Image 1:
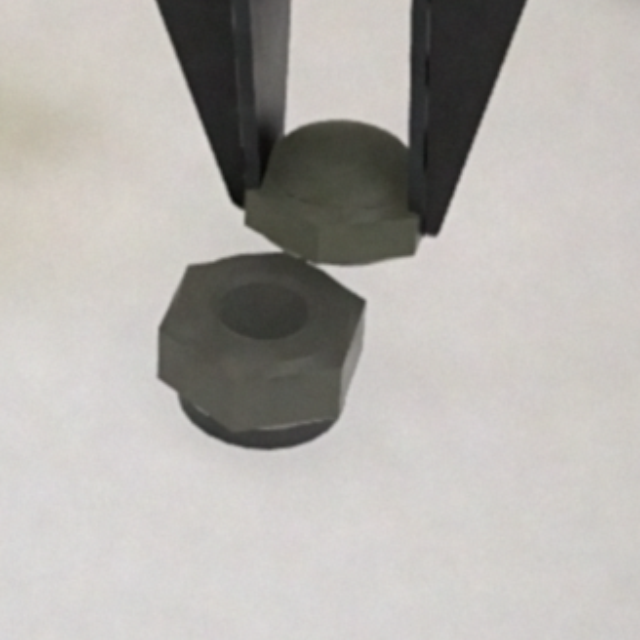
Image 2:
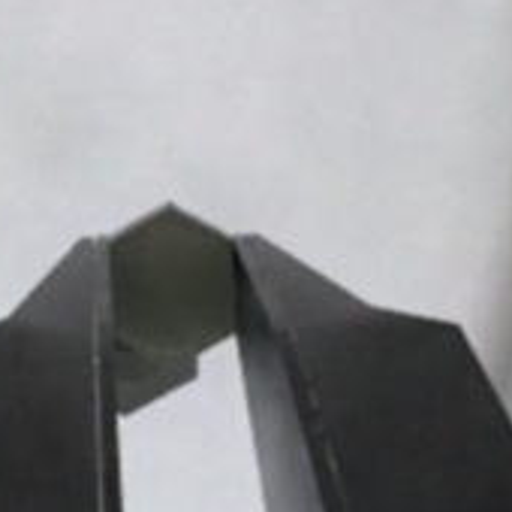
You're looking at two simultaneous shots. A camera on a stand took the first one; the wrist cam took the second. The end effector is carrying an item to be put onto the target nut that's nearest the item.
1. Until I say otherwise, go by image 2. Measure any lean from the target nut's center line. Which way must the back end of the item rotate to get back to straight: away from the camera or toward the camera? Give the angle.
Away from the camera, 7.1°
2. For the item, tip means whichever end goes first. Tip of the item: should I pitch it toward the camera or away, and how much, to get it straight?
Toward, 7.1°
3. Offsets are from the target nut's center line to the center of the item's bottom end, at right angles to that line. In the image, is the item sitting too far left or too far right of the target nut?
Right
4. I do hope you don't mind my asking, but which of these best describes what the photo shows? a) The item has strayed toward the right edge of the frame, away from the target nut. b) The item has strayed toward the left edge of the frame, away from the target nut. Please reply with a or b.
a
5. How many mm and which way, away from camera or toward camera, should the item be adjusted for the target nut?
6.6 mm away from the camera.
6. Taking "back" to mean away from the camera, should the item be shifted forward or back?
back
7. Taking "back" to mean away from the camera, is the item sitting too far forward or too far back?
too far forward
